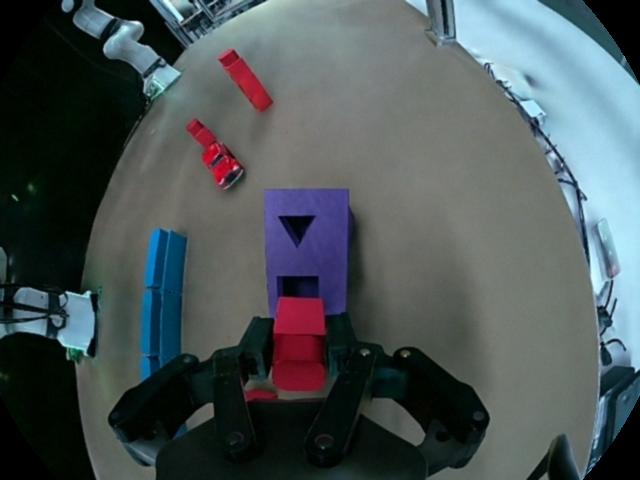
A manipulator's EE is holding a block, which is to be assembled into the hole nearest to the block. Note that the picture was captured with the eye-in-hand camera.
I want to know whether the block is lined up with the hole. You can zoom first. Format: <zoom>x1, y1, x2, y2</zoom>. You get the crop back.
<zoom>190, 260, 360, 430</zoom>
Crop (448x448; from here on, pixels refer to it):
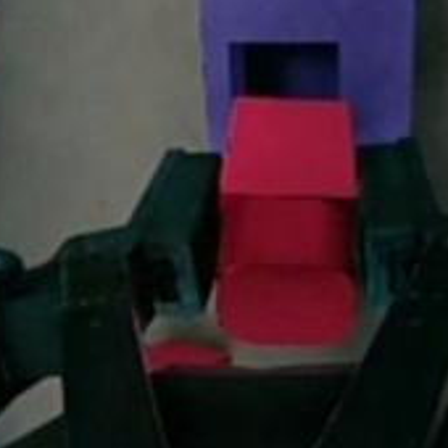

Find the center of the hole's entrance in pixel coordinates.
(285, 95)

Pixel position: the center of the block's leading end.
(291, 145)

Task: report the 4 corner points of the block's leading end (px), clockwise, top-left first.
(235, 96), (350, 101), (343, 188), (237, 184)

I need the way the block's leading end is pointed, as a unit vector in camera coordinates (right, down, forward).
[-0.04, -0.35, 0.94]

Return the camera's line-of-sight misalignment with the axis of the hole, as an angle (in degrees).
22

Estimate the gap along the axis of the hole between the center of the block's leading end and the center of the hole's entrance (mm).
15

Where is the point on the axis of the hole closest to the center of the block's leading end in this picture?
(282, 115)

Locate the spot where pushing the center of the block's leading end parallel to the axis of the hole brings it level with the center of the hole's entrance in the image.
(293, 123)

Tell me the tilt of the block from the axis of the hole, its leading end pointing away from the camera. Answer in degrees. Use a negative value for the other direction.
-11

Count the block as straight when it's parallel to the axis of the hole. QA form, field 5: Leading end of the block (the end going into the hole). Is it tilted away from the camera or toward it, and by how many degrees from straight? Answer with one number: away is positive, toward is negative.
-11°

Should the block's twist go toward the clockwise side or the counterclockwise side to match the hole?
counterclockwise

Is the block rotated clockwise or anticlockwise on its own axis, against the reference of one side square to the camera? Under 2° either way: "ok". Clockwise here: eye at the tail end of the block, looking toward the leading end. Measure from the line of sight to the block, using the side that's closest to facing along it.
ok

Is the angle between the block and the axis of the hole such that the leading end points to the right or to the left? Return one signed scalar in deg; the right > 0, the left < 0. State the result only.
-2

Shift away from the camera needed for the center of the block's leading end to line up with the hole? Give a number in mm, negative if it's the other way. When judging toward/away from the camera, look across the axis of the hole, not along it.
-9

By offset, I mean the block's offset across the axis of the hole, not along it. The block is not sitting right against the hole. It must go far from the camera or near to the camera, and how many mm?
Near to the camera, by 9 mm.

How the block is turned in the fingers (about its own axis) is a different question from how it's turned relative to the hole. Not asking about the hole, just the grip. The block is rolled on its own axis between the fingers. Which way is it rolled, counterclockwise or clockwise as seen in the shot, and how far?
Clockwise, 7°

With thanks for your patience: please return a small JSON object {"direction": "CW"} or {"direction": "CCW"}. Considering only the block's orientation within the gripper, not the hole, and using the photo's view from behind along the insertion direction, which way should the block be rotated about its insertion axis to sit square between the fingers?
{"direction": "CCW"}
